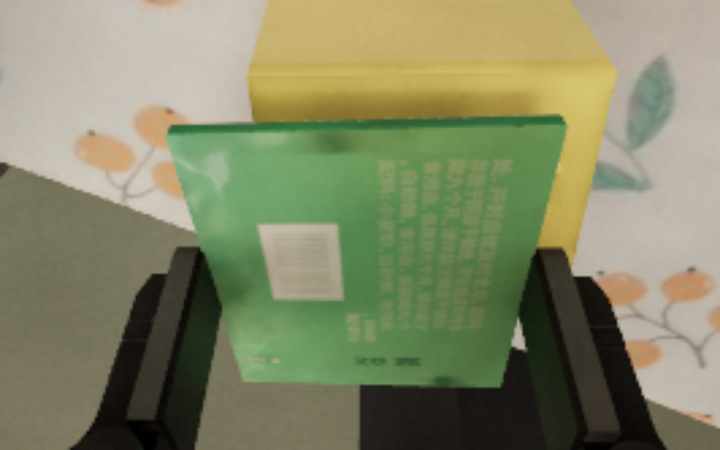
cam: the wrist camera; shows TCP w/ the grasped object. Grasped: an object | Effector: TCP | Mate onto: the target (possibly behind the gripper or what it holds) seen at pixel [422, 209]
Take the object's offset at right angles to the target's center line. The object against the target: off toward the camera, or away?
away
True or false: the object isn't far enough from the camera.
False
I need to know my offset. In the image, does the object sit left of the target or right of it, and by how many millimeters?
Left of it, 13.3 mm
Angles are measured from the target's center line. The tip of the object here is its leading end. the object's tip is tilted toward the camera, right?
yes
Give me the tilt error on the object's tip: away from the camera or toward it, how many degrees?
Toward the camera, 7.1°
